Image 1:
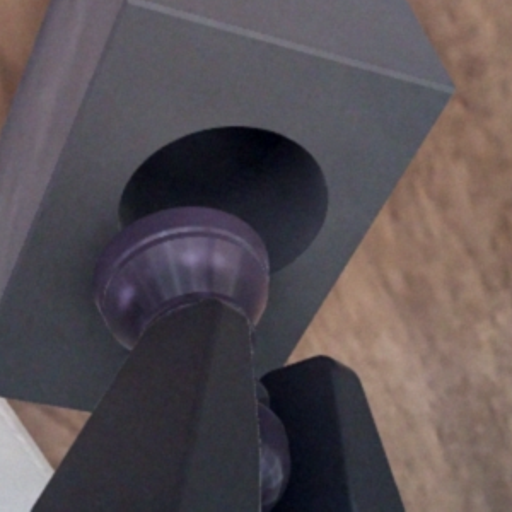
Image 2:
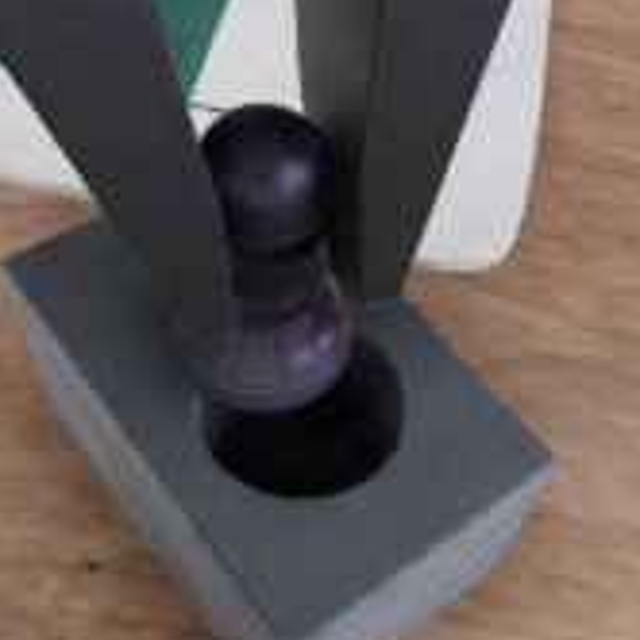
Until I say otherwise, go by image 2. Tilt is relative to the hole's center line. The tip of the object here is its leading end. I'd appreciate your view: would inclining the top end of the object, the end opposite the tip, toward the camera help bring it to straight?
No

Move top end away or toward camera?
away

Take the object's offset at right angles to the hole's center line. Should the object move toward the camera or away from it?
toward

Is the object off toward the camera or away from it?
away

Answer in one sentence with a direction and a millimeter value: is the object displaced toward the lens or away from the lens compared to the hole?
It is displaced 8.4 mm away from the lens.

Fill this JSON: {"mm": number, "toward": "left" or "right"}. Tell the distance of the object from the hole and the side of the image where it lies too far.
{"mm": 4.6, "toward": "left"}

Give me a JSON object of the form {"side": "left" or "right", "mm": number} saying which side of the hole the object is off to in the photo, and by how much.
{"side": "left", "mm": 4.6}
